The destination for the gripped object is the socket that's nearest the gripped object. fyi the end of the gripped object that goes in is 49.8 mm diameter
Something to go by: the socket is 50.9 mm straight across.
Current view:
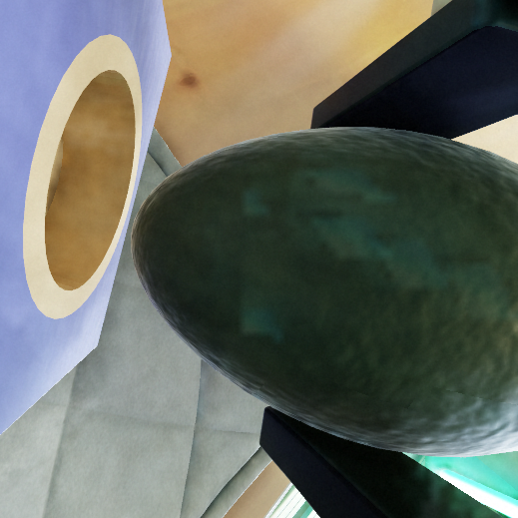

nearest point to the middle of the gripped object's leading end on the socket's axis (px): x=140, y=194
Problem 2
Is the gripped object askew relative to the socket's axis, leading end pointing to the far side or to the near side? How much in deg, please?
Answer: near side, 0.8 degrees
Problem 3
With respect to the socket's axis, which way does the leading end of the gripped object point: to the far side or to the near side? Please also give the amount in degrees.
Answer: near side, 0.8 degrees
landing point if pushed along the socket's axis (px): x=95, y=216
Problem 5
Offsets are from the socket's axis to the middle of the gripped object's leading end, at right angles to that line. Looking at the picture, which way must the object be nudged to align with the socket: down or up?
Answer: Up
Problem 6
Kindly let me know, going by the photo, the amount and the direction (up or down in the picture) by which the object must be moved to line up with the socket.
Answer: Up, 7.6 mm
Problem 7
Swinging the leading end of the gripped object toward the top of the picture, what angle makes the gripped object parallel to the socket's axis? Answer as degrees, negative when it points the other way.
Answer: 1.1
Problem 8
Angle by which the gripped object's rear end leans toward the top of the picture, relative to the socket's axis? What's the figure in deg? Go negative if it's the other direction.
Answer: 1.1
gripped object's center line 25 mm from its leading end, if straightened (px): x=241, y=253
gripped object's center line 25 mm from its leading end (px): x=241, y=251
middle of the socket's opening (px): x=101, y=185
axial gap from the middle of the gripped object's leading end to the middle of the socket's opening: 9.8 mm
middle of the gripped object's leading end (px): x=133, y=226
